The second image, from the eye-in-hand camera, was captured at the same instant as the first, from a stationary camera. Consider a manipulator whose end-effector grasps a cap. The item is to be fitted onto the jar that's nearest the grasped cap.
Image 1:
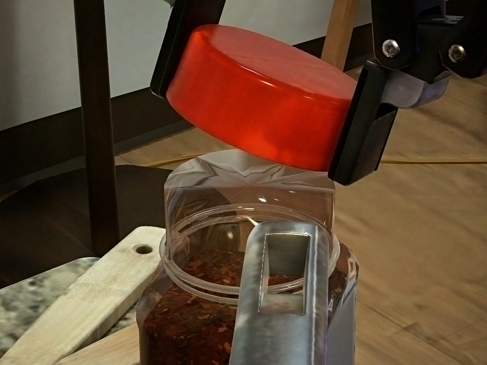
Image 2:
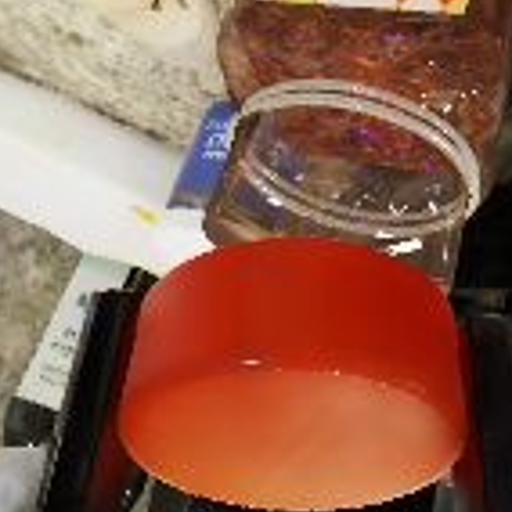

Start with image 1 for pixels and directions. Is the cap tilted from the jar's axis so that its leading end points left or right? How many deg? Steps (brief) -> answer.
Leading end at (255, 129)
20 mm back along its center line: (280, 67)
If it were straight, that would be at (255, 67)
The difference has a component of 24.9 px right
At about 3.45 px/mm, that's 24.9 / 3.45 = 7.2 mm
Its back end leans asin(7.2 / 20) = 21° that way, so its leading end points left
=> 21° left
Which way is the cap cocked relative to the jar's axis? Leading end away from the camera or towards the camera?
Towards
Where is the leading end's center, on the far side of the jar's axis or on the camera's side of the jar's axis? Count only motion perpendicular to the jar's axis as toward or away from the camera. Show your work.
Image 1: leading end at (255, 129), jar at (249, 185)
Image 2: leading end at (297, 335), jar at (322, 265)
Let g be the gap along the axis, d the offset away from image 1's camera, and s the offset to the right in image 1
s ≈ 1.8 mm
In image 1 it looks 16.3 mm out along the axis: 0.88 g + 0.47 d = 16.3
In image 2 it looks 13.6 mm out along the axis: 0.94 g - 0.28 d - 0.19 s = 13.6
Solving: g = 16.2 mm, d = 4.4 mm
=> Far side
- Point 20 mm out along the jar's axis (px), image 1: (249, 124)
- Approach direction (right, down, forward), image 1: [0.01, 0.88, 0.47]
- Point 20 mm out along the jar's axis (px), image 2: (294, 362)
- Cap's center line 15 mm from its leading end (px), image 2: (293, 411)
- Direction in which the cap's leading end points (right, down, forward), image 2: [0.03, -0.74, 0.68]
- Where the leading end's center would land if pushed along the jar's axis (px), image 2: (320, 256)
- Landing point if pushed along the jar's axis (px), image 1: (255, 178)
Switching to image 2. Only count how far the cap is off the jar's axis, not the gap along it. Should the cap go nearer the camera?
No
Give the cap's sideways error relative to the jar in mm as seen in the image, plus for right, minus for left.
-1.0 mm
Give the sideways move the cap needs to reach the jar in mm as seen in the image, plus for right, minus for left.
+1.0 mm
